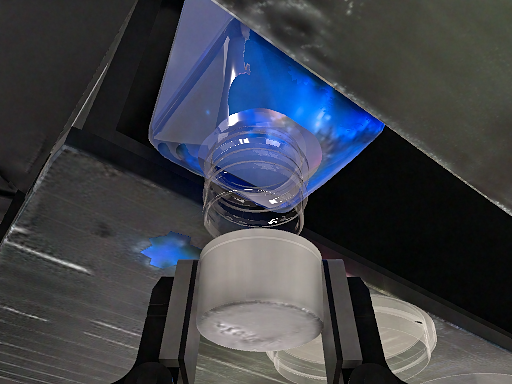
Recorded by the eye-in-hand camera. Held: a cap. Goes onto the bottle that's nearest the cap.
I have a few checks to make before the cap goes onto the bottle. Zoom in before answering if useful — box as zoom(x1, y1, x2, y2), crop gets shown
zoom(130, 150, 340, 360)
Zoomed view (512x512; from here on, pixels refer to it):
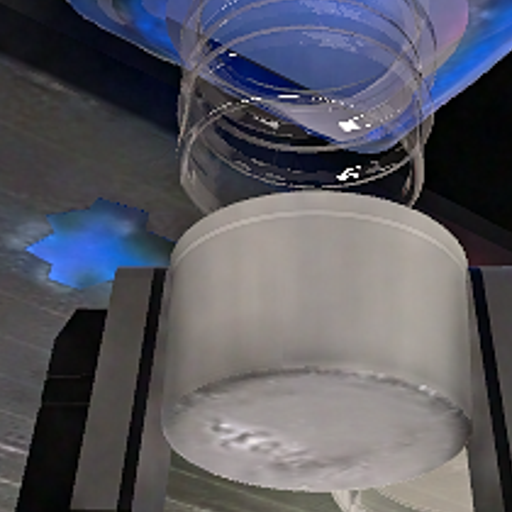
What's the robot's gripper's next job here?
Swing the cap's tail end 4° to the near side, pivoting on its leading end. Shift the cap 3 mm left and 10 mm to the near side. Then push it straight on.
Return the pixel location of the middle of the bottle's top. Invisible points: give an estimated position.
[299, 178]
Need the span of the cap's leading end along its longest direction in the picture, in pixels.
297 px
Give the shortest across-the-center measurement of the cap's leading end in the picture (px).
152 px
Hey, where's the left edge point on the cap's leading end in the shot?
[169, 269]
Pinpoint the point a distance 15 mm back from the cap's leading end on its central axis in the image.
[316, 375]
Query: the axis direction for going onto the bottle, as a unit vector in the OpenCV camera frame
[0.03, -0.73, 0.68]
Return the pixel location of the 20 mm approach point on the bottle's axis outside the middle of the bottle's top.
[294, 303]
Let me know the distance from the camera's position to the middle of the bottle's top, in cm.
15.7 cm
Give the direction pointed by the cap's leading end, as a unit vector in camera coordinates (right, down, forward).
[0.02, -0.78, 0.63]
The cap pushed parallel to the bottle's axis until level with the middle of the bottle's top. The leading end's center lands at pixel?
[319, 222]
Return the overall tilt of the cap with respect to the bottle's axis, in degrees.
4°
